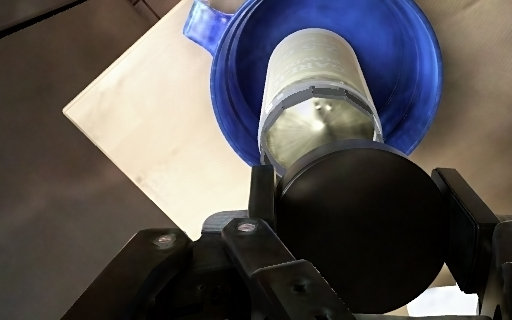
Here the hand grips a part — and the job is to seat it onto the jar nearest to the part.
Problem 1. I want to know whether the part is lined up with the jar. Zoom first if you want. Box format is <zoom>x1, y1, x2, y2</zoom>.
<zoom>180, 10, 490, 320</zoom>
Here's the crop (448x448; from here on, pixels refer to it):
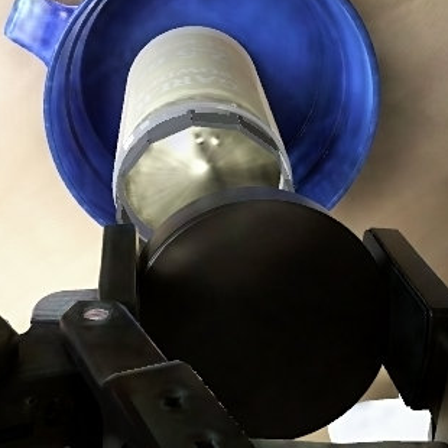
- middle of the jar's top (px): (204, 206)
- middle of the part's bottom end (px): (250, 303)
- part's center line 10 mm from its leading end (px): (259, 320)
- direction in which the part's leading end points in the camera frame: [0.00, -0.22, 0.97]
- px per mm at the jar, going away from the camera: 3.5
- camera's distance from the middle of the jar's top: 19.8 cm
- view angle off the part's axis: 22.0 deg

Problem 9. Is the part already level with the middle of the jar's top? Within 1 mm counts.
no
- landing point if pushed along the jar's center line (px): (232, 223)

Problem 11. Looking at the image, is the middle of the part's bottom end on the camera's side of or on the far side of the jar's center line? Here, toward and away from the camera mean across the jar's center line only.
far side

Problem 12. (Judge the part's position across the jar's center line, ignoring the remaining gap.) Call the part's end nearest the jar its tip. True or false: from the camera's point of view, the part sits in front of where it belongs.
False

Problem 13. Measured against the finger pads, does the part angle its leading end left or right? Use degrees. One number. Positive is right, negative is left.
-0.1

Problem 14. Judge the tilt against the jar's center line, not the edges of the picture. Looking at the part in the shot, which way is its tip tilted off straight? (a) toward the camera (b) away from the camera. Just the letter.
b

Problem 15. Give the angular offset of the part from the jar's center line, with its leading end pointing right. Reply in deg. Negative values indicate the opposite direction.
-5.5
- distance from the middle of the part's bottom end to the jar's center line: 9 mm
